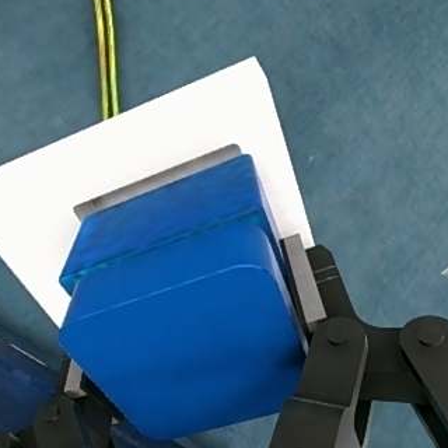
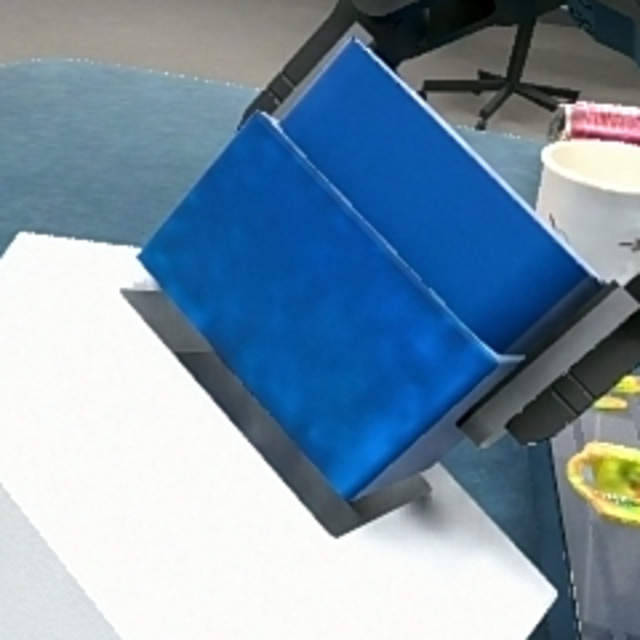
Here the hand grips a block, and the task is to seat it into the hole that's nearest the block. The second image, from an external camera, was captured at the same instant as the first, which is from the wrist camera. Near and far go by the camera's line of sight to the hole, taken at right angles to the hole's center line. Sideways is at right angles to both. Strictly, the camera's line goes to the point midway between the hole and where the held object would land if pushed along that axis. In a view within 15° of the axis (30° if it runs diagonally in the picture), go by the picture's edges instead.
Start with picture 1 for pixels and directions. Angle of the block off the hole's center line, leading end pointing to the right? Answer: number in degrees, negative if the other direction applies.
-0.4
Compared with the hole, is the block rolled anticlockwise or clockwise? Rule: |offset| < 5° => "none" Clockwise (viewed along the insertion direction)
none
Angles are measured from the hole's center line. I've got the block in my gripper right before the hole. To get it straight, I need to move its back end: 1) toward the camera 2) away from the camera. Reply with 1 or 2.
1
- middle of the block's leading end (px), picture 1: (198, 257)
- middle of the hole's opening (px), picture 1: (187, 249)
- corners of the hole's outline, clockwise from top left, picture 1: (70, 207), (237, 141), (289, 285), (150, 329)
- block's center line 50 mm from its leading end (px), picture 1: (197, 357)
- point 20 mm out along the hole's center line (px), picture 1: (185, 279)
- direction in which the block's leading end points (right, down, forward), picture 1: [-0.02, -0.64, 0.77]
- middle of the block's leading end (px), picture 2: (297, 371)
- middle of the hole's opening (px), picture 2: (290, 398)
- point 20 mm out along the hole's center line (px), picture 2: (355, 330)
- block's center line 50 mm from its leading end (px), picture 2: (475, 189)
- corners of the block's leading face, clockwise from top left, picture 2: (131, 253), (262, 277), (432, 467), (346, 503)
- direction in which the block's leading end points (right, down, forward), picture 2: [-0.65, 0.65, 0.40]
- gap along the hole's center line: 4.3 mm
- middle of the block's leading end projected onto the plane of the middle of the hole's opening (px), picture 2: (284, 385)
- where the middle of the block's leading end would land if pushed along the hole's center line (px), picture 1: (198, 251)
